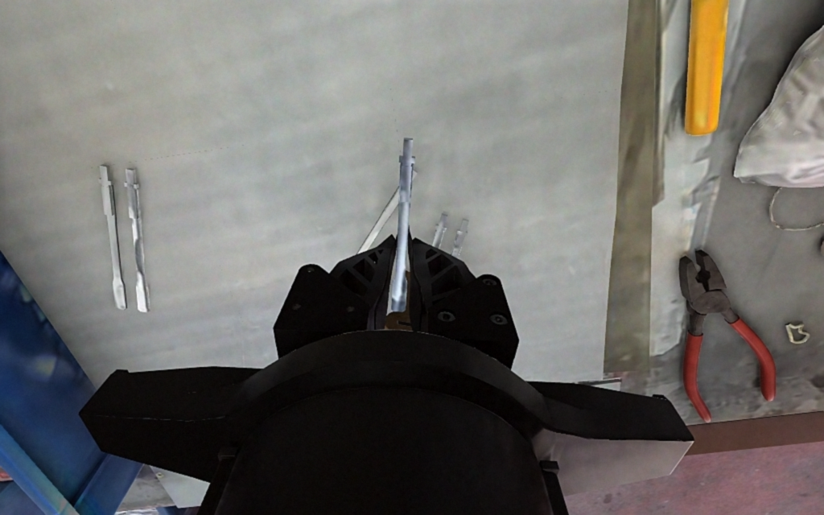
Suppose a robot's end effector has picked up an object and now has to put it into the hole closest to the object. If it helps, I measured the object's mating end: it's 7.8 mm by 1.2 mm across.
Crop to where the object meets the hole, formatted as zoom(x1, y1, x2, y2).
zoom(350, 260, 450, 360)
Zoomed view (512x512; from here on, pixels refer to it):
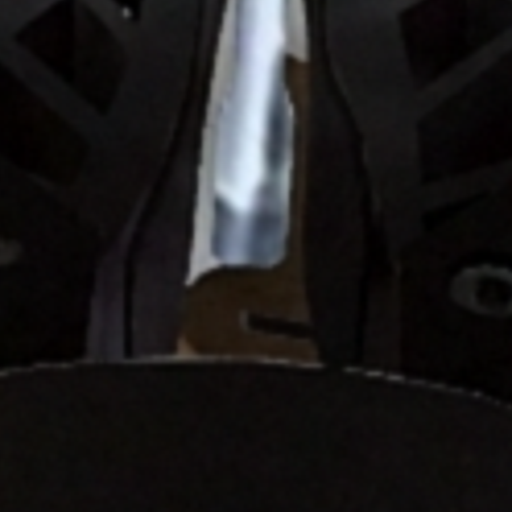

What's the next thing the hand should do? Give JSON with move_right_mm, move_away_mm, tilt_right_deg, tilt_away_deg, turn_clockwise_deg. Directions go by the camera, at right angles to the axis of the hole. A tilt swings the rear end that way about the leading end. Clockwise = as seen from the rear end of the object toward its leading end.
{"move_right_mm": 6.2, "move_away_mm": -4.3, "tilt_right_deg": 8, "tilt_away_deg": 6, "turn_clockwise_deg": 0}

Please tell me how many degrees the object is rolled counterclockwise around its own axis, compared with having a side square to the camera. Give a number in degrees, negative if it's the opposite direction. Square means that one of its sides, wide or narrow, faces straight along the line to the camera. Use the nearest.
+1

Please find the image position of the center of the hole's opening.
(291, 329)

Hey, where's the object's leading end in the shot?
(247, 264)

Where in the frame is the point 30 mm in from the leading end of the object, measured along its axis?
(261, 26)

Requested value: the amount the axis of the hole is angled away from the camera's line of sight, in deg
55 deg

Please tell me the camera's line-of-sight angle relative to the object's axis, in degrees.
50 deg

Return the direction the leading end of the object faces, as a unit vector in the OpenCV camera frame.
[-0.06, 0.85, 0.53]

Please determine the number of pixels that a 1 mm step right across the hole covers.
9.6

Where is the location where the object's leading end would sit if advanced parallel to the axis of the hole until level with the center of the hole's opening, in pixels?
(240, 291)
